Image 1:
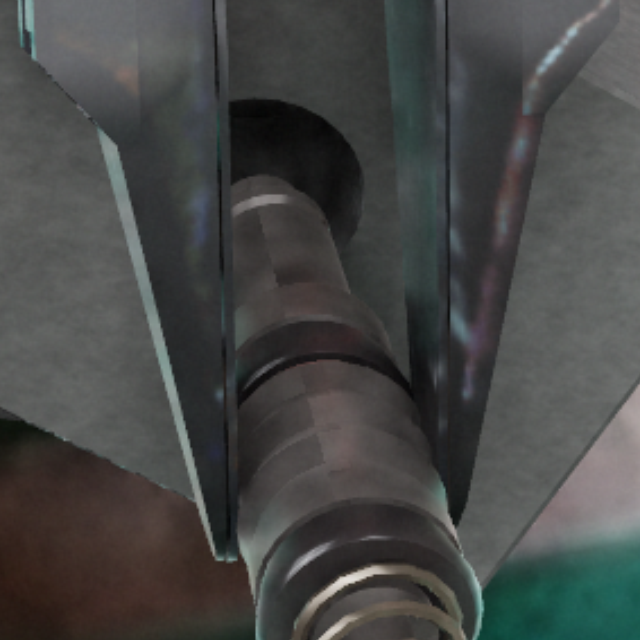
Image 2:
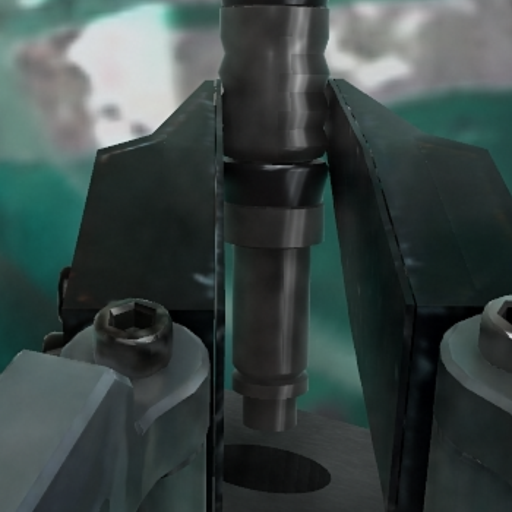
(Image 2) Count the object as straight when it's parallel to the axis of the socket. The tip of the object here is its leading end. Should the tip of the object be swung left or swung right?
It should be swung left.
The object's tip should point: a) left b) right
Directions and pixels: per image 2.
a
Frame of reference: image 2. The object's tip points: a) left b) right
b
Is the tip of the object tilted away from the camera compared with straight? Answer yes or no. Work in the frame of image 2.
yes
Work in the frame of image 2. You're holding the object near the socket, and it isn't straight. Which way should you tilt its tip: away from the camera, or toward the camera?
toward
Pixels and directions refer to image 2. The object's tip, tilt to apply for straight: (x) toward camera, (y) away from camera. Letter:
x
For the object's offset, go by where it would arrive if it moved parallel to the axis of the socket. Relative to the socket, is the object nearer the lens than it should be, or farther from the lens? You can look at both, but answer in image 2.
Nearer
